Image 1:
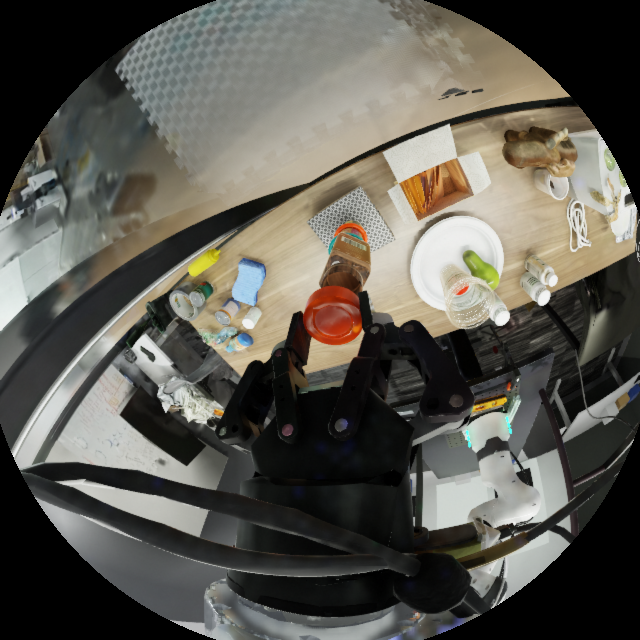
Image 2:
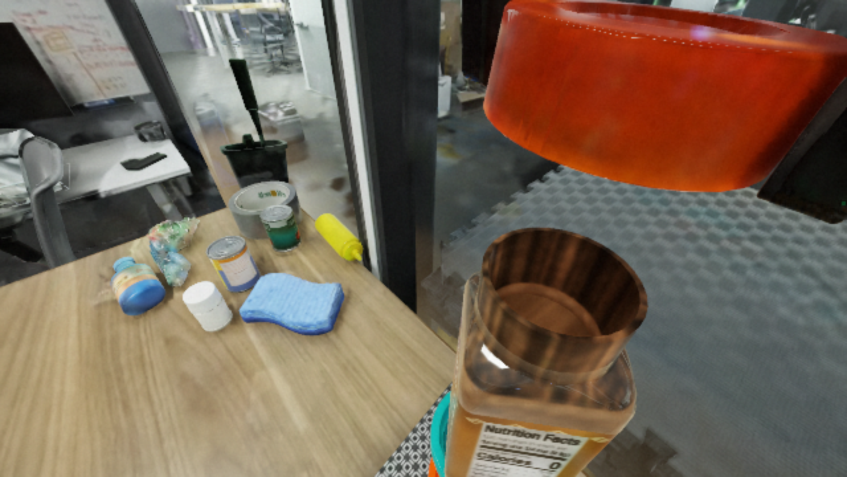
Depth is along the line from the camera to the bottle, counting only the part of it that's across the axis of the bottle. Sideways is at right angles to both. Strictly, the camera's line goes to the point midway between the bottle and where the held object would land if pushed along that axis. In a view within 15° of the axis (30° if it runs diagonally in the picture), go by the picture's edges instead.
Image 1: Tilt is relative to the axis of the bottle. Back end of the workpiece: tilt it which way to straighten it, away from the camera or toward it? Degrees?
Away from the camera, 3°
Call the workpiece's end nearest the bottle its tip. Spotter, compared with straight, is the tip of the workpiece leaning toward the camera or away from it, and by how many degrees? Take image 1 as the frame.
Away from the camera, 3°
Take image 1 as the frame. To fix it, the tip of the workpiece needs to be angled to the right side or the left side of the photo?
It needs to be angled to the right side.
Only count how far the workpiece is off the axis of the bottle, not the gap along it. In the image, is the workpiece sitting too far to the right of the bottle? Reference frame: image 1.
No
